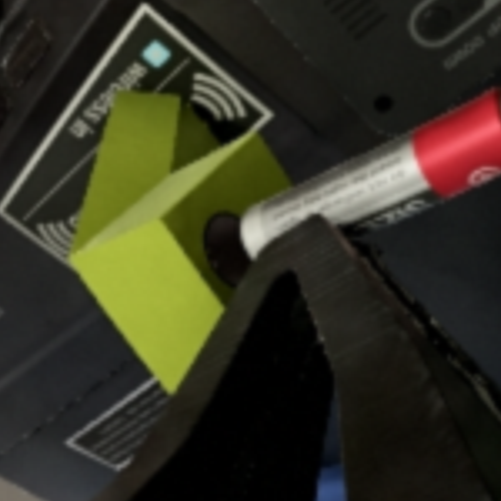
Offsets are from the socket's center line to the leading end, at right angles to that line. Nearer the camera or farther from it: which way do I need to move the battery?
Farther from it.
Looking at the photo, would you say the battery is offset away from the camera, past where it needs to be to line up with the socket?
No
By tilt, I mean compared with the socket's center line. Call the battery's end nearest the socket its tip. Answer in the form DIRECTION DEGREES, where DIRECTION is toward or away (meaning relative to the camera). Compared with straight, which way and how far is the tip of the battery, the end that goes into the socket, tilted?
toward 2
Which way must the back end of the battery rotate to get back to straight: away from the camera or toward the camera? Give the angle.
Toward the camera, 2°
